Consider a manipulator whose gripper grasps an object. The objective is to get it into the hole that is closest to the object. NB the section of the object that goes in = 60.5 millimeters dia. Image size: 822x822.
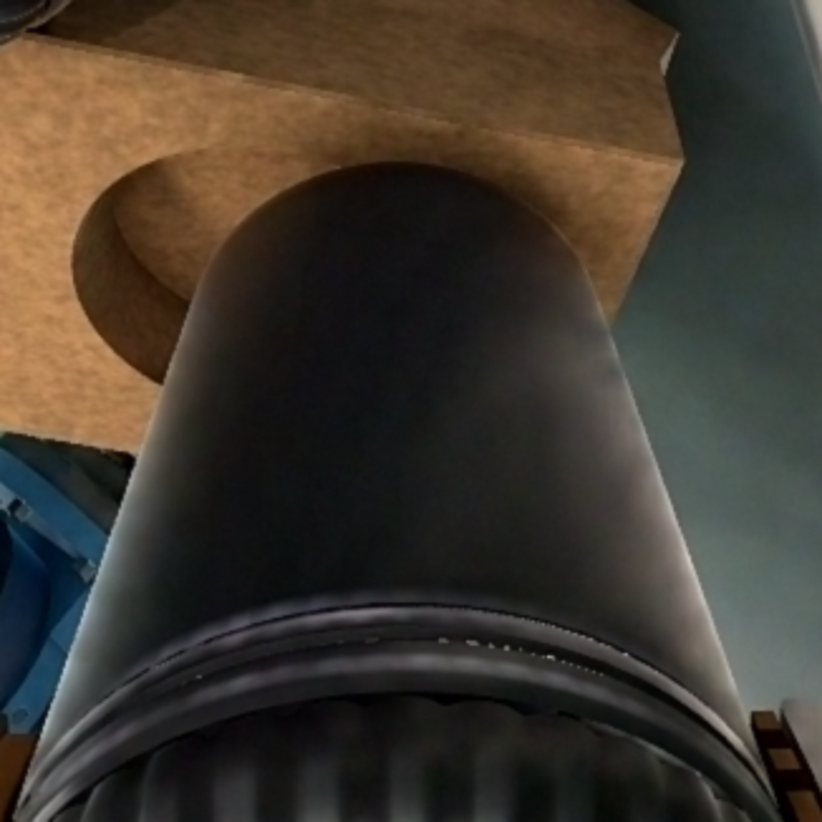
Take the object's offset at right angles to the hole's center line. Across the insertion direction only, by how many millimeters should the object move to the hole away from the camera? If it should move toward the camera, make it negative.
+7 mm
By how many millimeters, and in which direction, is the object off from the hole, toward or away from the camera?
7 mm toward the camera
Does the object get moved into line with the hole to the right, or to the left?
left
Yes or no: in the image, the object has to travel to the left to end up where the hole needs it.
Yes
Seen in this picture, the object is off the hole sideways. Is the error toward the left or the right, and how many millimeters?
Toward the right, 21 mm
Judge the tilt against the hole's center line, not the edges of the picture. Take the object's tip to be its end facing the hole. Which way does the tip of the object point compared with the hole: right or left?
Left
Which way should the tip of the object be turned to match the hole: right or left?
Right
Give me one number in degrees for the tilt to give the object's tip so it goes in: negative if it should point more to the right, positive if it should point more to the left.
-2°
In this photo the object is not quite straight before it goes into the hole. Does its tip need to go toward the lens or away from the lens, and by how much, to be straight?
Toward the lens, 14°
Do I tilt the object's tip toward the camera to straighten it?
Yes.
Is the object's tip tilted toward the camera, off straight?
No.
